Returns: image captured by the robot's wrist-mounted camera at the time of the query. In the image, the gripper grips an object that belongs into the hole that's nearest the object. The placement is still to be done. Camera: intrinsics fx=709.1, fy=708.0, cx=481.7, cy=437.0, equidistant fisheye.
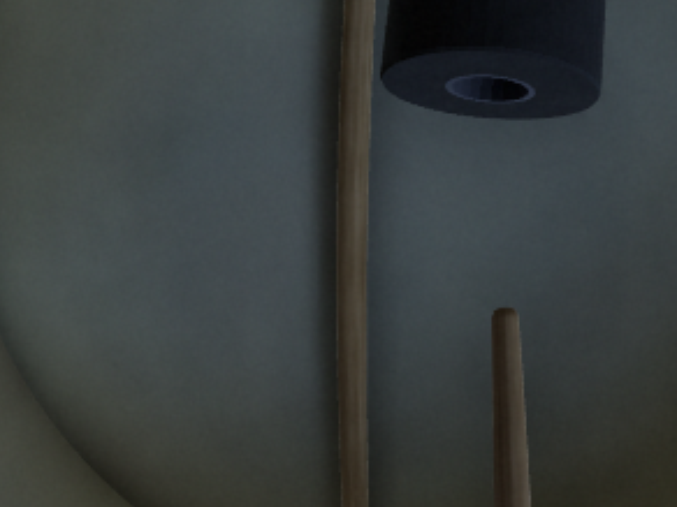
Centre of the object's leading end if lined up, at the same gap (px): (472, 304)
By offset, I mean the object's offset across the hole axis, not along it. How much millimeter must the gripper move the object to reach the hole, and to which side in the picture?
4 mm to the left
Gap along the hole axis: 30 mm
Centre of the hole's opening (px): (490, 89)
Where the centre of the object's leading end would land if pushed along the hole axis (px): (521, 97)
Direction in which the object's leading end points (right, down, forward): [-0.04, -0.99, -0.12]
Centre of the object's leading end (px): (504, 307)
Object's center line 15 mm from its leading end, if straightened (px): (495, 416)
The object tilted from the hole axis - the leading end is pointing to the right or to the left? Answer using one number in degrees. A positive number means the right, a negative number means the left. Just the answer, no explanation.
-7
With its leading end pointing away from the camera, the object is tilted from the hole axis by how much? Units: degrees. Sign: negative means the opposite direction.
3
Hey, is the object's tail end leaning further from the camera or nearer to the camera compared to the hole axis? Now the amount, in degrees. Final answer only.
3 degrees nearer
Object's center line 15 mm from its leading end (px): (509, 417)
